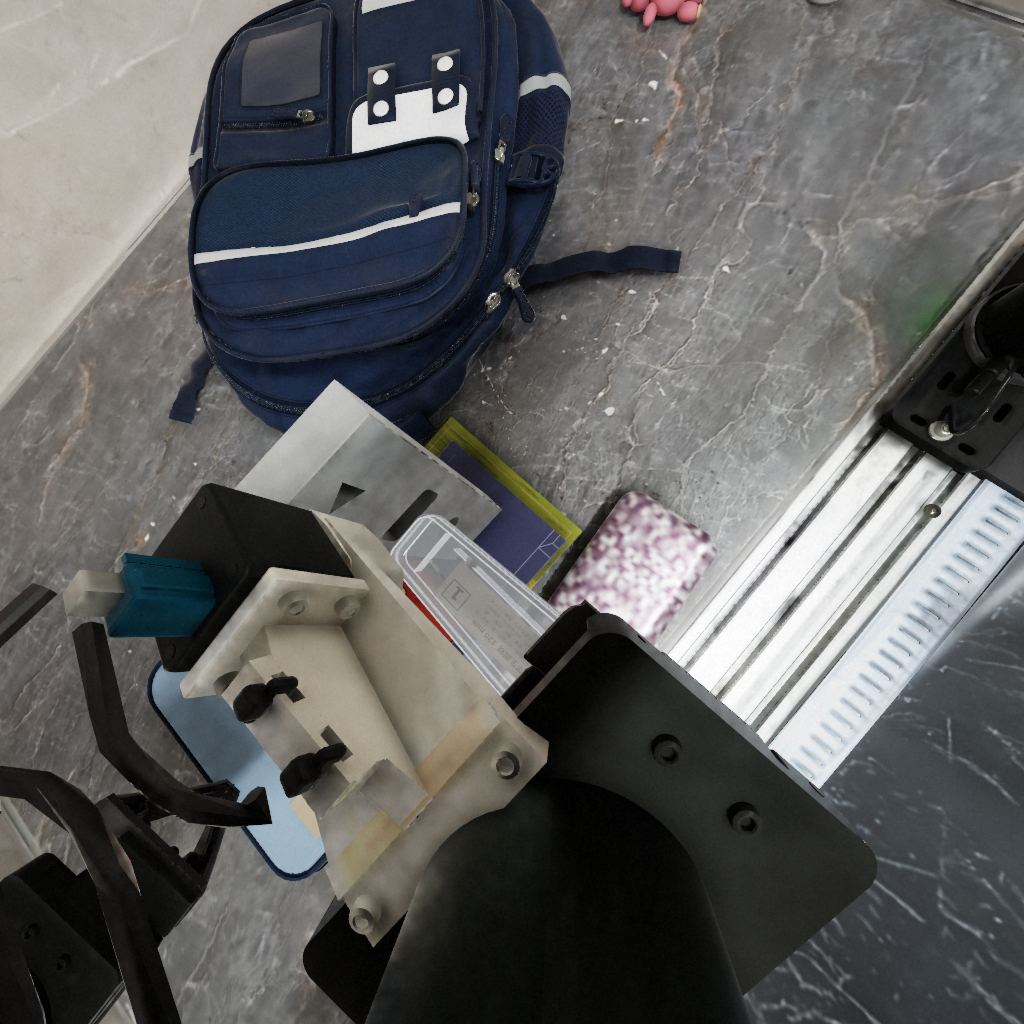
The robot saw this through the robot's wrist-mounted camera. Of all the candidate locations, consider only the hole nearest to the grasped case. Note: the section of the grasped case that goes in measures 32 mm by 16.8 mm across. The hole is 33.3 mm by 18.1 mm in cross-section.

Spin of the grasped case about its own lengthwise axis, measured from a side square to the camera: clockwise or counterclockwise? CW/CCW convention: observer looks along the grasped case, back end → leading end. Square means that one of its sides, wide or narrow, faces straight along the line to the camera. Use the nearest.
counterclockwise
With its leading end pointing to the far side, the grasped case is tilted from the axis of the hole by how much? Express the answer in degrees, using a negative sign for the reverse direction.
0
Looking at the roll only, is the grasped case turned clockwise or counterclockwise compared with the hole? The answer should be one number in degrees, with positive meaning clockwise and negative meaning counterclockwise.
-7
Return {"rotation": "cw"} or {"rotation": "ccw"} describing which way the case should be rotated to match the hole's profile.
{"rotation": "cw"}
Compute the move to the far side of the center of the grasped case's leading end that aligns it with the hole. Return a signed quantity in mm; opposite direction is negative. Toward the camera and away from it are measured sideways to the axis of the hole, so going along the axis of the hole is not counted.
+8.1
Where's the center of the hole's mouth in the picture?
[410, 516]
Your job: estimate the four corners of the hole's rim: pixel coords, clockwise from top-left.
[426, 488], [439, 494], [396, 541], [379, 539]
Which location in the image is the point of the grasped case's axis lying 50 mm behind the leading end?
[485, 608]
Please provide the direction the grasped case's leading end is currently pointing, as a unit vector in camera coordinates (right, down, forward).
[-0.72, -0.66, 0.22]
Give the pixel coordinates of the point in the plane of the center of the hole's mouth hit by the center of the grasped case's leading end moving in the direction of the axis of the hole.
[397, 519]
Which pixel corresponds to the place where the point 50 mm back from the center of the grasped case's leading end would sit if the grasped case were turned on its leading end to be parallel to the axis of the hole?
[484, 609]
